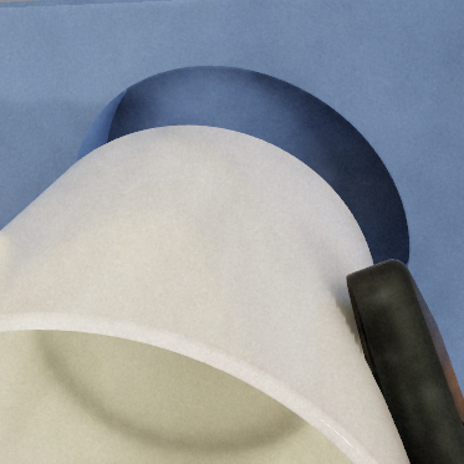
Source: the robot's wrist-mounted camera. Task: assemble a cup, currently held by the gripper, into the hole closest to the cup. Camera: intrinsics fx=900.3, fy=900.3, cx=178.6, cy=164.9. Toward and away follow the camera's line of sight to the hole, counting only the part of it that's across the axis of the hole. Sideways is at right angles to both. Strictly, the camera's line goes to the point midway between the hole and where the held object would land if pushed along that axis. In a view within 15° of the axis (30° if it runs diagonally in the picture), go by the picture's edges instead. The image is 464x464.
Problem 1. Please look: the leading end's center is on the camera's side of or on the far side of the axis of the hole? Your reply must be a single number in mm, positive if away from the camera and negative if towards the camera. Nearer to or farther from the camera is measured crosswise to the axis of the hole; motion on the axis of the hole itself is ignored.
3.8

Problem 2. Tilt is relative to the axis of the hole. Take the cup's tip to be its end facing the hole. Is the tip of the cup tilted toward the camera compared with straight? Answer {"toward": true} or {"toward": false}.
{"toward": false}

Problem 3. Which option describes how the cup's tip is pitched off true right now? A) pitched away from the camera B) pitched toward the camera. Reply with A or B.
A

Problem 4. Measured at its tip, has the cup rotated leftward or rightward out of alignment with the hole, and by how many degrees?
Leftward, 6°

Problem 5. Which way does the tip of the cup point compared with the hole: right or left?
Left
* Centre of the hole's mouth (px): (230, 230)
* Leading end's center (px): (194, 295)
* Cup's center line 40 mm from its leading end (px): (155, 418)
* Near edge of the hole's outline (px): (314, 95)
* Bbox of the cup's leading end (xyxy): [23, 123, 377, 448]
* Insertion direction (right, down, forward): [0.36, -0.44, 0.82]
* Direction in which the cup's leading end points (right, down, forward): [0.16, -0.30, 0.94]
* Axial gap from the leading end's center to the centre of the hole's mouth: 17.8 mm
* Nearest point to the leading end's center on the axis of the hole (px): (199, 279)
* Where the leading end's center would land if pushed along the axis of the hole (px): (225, 245)
